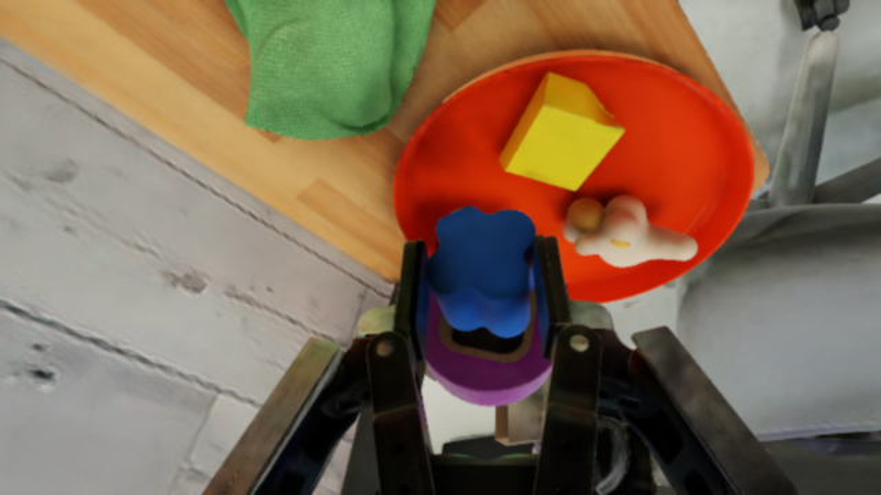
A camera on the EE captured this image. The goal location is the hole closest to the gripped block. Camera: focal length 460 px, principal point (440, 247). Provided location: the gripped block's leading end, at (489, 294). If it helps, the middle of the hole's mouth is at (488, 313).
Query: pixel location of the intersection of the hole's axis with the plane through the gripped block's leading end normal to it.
(487, 286)

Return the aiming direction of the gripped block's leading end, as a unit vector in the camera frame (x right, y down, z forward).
[0.18, 0.48, 0.86]

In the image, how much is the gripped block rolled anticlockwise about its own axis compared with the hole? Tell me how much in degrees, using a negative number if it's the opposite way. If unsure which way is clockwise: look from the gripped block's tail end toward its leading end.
1

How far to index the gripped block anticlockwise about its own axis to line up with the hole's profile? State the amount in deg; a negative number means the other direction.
-1

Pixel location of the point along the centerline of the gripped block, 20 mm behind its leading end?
(485, 273)

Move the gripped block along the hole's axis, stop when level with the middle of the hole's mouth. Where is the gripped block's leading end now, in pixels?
(490, 320)

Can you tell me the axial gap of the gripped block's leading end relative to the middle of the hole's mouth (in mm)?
32.5

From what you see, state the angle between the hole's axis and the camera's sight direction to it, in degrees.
20

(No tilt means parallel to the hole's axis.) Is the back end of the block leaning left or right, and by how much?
Left, 4°

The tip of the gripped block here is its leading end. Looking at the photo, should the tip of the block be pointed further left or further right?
It should be pointed further left.

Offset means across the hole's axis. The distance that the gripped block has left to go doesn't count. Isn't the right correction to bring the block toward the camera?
No

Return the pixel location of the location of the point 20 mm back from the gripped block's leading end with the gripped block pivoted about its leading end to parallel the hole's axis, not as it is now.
(489, 274)

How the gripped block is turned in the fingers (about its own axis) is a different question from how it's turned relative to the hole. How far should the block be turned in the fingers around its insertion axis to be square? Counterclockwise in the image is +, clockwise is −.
12°

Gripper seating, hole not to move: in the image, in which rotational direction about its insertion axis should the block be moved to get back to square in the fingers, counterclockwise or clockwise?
Counterclockwise
